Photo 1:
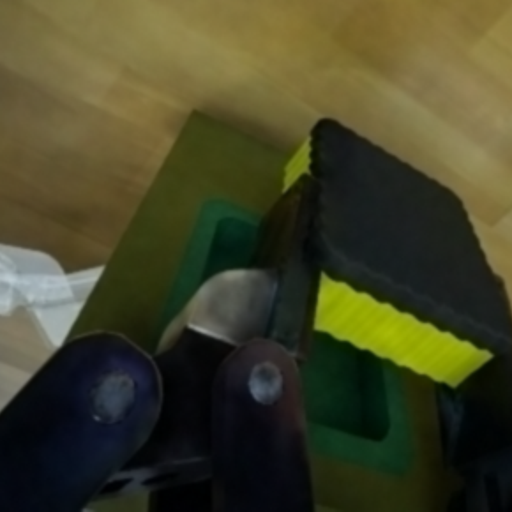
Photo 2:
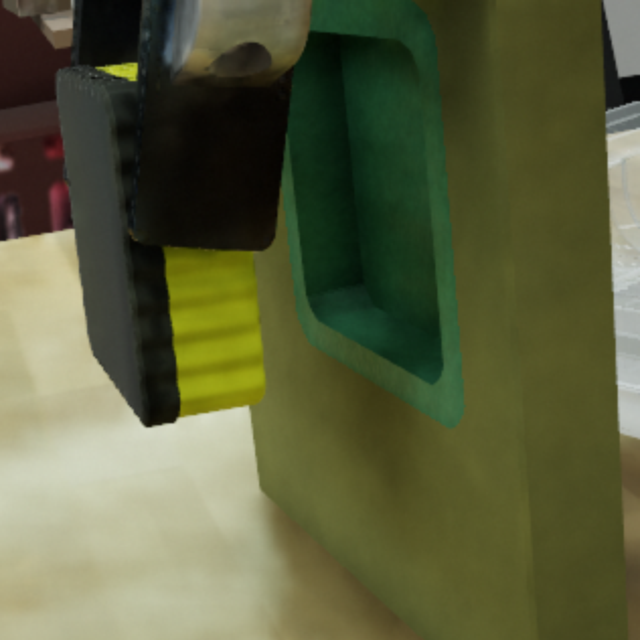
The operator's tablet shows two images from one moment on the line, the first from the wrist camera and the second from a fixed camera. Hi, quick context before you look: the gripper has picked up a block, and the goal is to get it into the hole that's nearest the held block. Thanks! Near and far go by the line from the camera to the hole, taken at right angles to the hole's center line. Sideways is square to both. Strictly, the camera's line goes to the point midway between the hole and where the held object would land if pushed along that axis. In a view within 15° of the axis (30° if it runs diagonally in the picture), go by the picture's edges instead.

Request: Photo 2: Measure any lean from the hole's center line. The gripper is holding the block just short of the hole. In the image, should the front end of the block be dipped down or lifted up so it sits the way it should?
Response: up

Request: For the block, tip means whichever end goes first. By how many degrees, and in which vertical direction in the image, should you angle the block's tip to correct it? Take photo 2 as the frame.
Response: 3° up

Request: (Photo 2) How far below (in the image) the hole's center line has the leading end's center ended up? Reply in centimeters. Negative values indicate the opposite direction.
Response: -0.10

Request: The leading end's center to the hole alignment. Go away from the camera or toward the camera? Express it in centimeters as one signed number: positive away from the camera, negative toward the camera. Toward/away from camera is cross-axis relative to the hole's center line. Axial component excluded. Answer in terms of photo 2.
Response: -0.74

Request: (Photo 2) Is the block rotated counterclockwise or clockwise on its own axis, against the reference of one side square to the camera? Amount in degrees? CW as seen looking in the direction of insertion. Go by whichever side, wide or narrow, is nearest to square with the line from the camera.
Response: 11° clockwise

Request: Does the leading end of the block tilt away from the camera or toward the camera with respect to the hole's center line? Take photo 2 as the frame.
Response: toward

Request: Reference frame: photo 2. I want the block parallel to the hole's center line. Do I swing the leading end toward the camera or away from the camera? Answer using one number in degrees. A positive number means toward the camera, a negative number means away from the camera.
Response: -4
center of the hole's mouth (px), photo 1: (295, 313)
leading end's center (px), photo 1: (362, 263)
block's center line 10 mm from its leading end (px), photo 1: (387, 238)
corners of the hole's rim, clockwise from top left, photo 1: (220, 211), (369, 273), (393, 447), (171, 379)
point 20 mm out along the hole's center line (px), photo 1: (333, 260)
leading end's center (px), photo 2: (212, 221)
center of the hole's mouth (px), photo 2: (354, 197)
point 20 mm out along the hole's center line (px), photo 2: (239, 222)
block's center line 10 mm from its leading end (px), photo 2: (152, 230)
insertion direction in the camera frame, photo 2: [0.95, -0.22, 0.22]
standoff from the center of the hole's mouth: 2.20 cm
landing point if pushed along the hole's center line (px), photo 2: (336, 194)
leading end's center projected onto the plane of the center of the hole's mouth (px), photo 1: (319, 320)

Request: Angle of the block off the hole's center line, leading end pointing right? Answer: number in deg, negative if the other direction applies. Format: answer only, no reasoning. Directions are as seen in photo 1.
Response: -5

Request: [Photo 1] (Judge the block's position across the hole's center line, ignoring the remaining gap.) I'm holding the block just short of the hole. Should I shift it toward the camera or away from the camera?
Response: I should shift it toward the camera.
